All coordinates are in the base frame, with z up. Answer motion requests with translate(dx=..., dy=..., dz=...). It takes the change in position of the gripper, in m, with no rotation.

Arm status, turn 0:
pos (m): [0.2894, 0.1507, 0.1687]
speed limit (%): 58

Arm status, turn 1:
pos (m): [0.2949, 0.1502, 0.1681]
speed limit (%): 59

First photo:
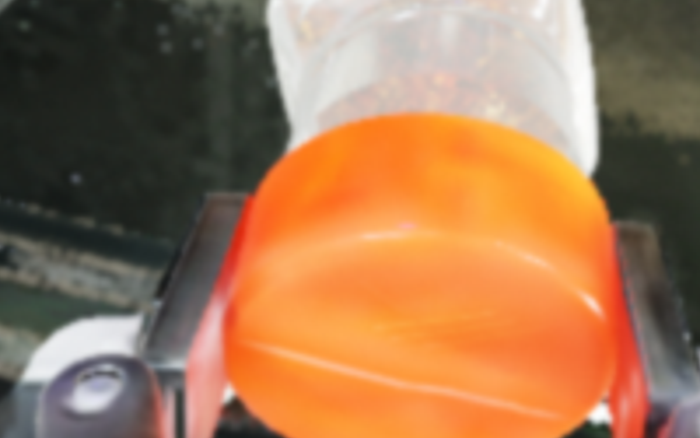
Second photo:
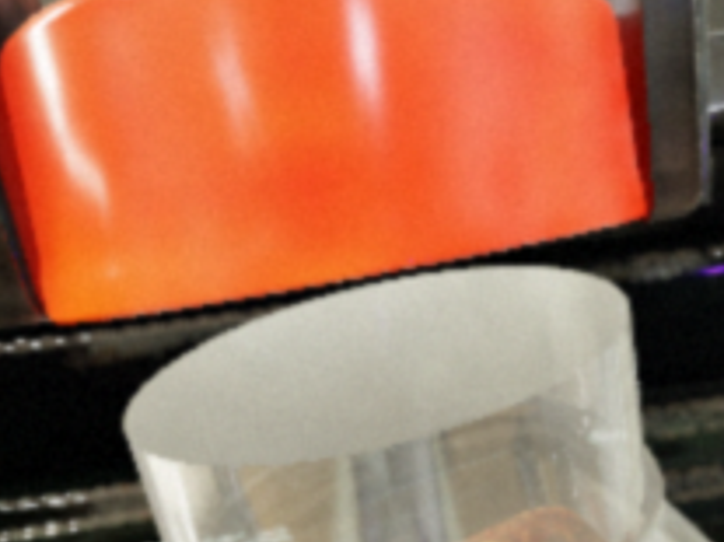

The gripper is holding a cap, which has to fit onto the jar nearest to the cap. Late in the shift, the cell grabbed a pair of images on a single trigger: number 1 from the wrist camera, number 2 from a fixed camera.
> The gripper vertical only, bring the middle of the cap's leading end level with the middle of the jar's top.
translate(dx=0.0000, dy=0.0000, dz=-0.0078)

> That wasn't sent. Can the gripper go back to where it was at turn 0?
translate(dx=-0.0055, dy=0.0005, dz=0.0006)

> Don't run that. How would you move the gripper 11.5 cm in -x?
translate(dx=-0.1150, dy=0.0000, dz=0.0000)
